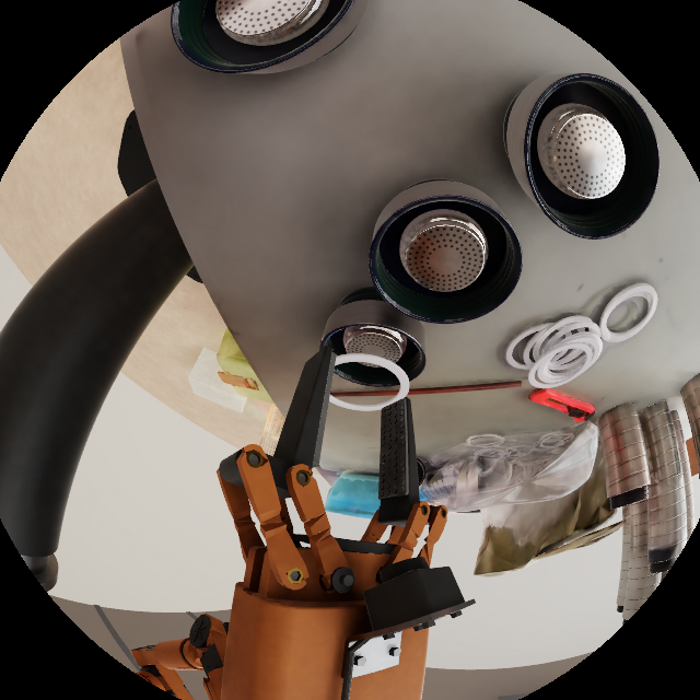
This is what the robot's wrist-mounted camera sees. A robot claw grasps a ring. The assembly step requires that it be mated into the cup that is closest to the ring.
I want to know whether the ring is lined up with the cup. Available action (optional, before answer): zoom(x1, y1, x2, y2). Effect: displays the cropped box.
zoom(240, 270, 450, 480)
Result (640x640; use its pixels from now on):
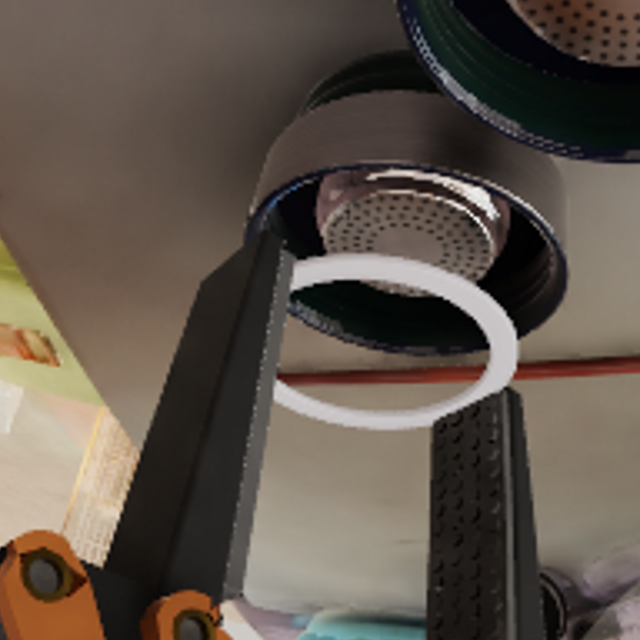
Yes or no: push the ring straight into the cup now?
No. Swing the ring's rear end 3.6° to the left and 5.8° further from the camera, pivoting on its leading end. Shift the ring 0.0042 m to the right and 0.0042 m nearer to the camera. Then guide it straight in.
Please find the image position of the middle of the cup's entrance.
[403, 275]
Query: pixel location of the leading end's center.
[370, 349]
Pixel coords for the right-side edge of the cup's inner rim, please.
[556, 299]
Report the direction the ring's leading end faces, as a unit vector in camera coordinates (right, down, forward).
[0.10, -0.74, 0.66]
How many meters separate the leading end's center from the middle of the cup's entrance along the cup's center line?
0.0161 m
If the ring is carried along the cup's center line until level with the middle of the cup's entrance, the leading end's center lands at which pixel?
[381, 283]
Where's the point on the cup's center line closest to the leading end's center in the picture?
[393, 342]
